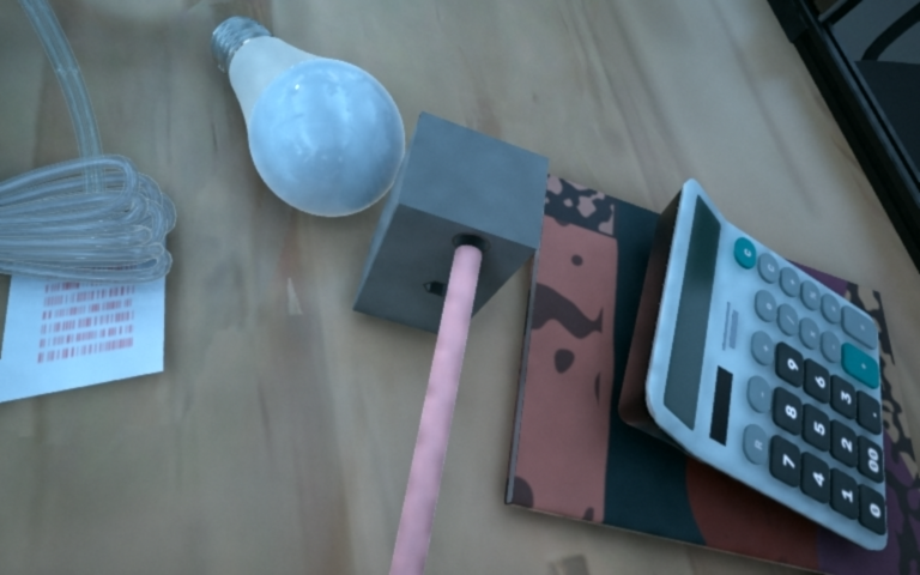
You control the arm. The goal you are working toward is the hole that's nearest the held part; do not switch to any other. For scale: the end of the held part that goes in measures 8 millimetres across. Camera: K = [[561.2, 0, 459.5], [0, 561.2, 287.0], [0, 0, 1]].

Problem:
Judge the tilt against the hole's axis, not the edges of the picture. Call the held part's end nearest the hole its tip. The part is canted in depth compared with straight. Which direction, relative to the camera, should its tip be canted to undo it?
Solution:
Away from the camera

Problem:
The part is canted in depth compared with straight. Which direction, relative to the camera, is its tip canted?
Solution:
Toward the camera

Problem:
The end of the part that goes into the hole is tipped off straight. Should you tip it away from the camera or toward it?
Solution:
away
